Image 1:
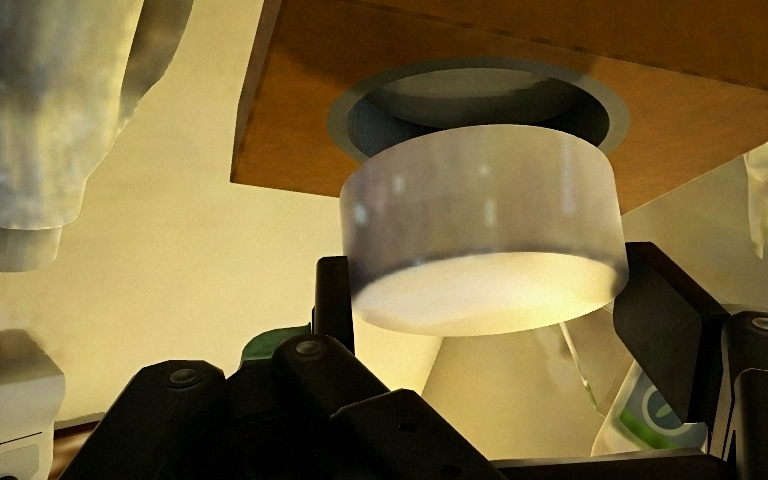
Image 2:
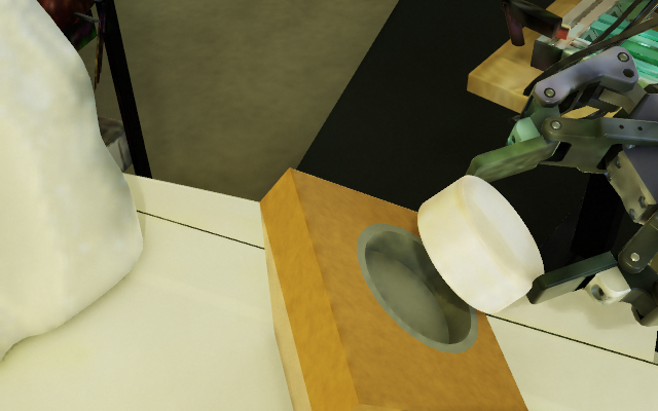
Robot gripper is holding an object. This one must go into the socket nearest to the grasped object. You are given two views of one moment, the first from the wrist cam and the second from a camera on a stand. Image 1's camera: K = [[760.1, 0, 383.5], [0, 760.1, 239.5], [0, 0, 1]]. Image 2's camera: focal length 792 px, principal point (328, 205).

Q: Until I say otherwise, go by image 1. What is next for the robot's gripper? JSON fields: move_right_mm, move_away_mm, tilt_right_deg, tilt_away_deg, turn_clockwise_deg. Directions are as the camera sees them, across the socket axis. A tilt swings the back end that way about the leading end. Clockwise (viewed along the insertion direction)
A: {"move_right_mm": 0.2, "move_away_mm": 11.9, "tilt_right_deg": -6, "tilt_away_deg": 5, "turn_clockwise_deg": 0}
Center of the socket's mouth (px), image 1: (474, 133)
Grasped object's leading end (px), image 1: (473, 190)
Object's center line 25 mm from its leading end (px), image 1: (485, 294)
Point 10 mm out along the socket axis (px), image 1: (474, 170)
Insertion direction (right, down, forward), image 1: [0.04, -0.96, 0.29]
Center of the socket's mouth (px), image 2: (419, 285)
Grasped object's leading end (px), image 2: (459, 257)
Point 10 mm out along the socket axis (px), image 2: (433, 272)
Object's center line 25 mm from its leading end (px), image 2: (501, 229)
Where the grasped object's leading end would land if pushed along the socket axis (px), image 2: (432, 281)
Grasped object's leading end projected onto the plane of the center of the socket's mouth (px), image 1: (474, 112)
